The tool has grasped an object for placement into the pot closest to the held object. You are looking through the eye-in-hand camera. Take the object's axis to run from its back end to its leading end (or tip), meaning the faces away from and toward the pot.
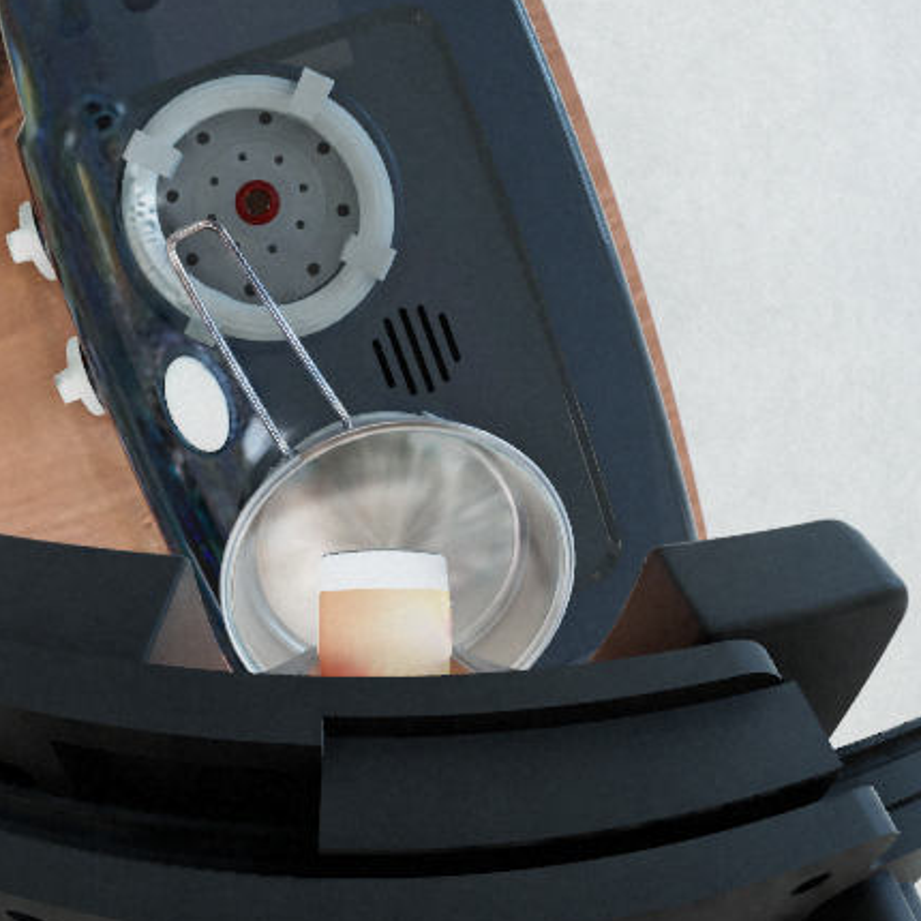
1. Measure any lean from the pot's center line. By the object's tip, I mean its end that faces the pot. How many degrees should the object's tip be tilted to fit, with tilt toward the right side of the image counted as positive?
-10°

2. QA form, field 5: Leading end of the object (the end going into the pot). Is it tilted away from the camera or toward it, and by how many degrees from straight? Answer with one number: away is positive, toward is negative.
-9°

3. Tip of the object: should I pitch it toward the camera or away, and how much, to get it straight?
Away, 9°

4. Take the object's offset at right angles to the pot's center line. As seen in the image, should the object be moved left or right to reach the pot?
Right

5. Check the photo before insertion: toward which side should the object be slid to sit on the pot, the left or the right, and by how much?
The right, 10.2 mm
